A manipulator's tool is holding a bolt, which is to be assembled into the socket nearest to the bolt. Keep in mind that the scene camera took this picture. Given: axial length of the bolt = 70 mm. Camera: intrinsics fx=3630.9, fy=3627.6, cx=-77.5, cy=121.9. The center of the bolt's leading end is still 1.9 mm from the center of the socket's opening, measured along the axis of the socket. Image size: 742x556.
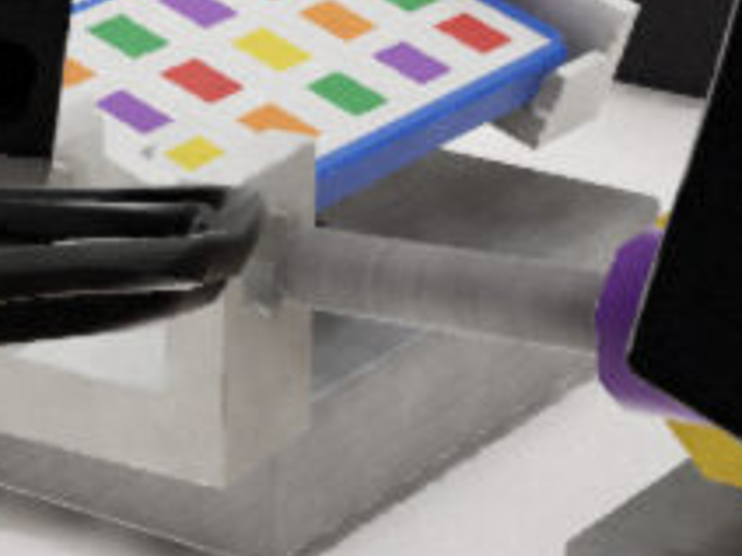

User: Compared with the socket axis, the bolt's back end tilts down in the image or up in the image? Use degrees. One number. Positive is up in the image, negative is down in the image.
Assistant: +3
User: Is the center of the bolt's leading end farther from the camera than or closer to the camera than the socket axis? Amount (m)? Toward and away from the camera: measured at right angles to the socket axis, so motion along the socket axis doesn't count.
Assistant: 0.0001 m closer
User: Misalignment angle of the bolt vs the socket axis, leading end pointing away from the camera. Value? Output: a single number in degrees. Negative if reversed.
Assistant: +5
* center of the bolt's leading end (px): (286, 263)
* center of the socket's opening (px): (271, 257)
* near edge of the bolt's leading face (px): (269, 259)
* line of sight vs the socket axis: 63°
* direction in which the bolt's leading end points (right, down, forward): [-0.78, -0.11, 0.61]
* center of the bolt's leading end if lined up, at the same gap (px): (288, 261)
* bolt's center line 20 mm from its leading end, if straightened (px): (470, 304)
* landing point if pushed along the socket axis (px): (270, 259)
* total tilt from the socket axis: 6°
